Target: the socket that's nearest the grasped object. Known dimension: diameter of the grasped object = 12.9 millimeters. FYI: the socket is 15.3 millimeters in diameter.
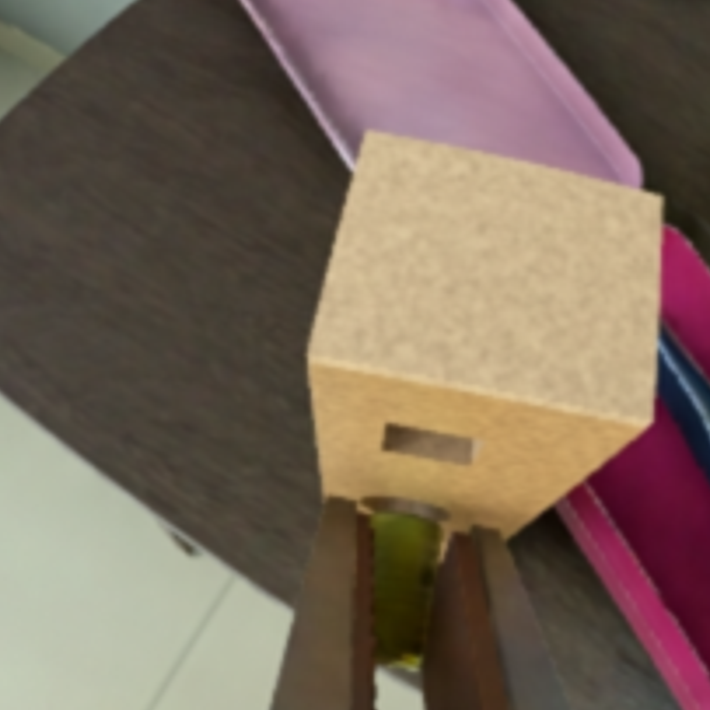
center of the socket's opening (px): (405, 509)
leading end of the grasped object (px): (404, 520)
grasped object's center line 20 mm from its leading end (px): (384, 646)
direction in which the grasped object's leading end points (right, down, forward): [0.14, -0.94, 0.30]
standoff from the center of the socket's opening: 2.1 mm
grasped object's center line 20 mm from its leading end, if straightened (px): (383, 646)
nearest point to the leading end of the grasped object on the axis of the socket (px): (403, 522)
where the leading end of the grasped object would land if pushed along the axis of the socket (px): (406, 507)
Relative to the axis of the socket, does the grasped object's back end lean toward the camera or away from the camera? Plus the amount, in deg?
toward, 1°
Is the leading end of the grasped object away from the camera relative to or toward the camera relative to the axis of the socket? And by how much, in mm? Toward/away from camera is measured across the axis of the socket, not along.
Can't tell exactly from this view: probably between 4.0 mm toward and 8.0 mm away. I'd look again from closer, or from another side.
